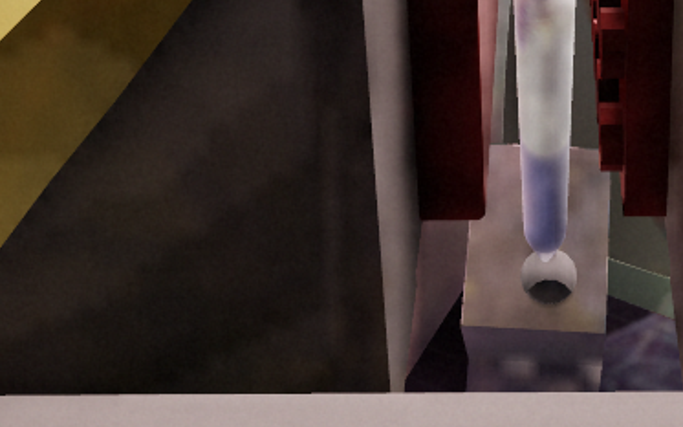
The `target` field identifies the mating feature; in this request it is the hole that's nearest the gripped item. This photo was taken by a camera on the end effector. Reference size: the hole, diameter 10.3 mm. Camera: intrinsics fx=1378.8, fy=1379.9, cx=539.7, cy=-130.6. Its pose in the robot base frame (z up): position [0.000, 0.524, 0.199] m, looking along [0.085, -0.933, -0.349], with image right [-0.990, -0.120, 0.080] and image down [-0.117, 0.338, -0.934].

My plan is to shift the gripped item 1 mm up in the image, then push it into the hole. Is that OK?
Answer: Yes. It's already straight, so go ahead.

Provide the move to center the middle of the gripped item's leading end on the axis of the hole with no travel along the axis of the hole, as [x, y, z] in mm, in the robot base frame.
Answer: [-0.3, -1.1, 0.9]

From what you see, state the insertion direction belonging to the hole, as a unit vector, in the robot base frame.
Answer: [0.00, -0.62, -0.78]

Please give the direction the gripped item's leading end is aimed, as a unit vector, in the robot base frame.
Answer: [0.01, -0.61, -0.79]

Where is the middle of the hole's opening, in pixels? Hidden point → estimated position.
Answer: (548, 276)

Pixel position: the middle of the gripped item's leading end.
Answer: (545, 257)

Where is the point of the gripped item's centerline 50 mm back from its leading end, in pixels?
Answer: (545, 152)

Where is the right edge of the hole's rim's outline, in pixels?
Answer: (577, 275)

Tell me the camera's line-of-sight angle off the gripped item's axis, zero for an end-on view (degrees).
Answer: 17 degrees

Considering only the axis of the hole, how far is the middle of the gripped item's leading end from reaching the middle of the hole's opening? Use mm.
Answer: 17 mm

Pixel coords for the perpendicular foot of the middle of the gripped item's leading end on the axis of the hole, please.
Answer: (548, 249)

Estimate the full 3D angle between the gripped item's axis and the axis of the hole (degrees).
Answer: 1 degree
